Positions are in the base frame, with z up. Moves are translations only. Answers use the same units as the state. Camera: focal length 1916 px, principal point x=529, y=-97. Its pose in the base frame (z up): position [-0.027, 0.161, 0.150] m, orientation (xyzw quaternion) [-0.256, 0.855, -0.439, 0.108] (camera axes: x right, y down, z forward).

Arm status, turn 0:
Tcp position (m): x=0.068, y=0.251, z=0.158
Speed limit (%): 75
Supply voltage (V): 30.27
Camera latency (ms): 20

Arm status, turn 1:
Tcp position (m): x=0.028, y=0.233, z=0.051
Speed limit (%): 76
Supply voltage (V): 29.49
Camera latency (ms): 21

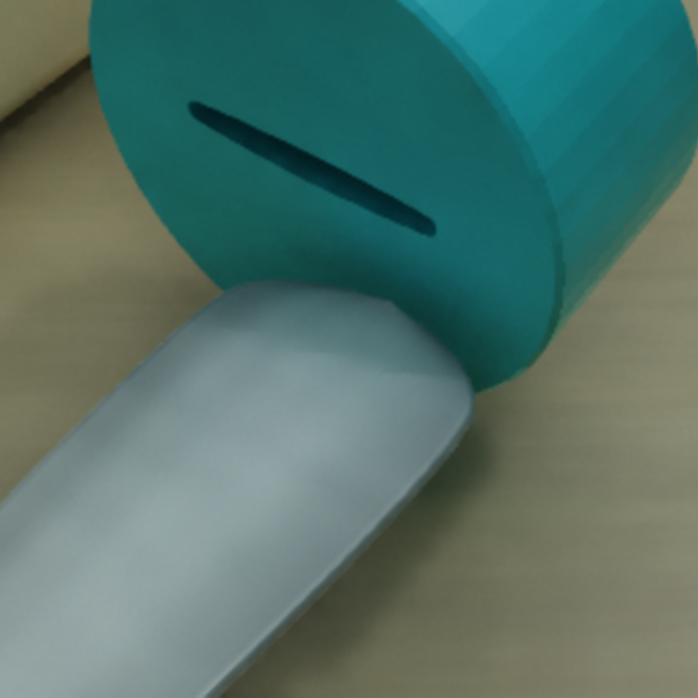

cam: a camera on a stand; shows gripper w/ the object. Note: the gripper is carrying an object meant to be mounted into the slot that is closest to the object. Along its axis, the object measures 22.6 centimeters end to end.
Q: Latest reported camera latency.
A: 21 ms

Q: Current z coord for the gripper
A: 0.051

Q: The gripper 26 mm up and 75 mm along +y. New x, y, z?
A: x=0.028, y=0.308, z=0.077

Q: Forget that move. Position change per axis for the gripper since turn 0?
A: x=-0.040, y=-0.018, z=-0.107

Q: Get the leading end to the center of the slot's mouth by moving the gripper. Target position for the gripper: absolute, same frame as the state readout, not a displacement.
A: x=0.037, y=0.231, z=0.059
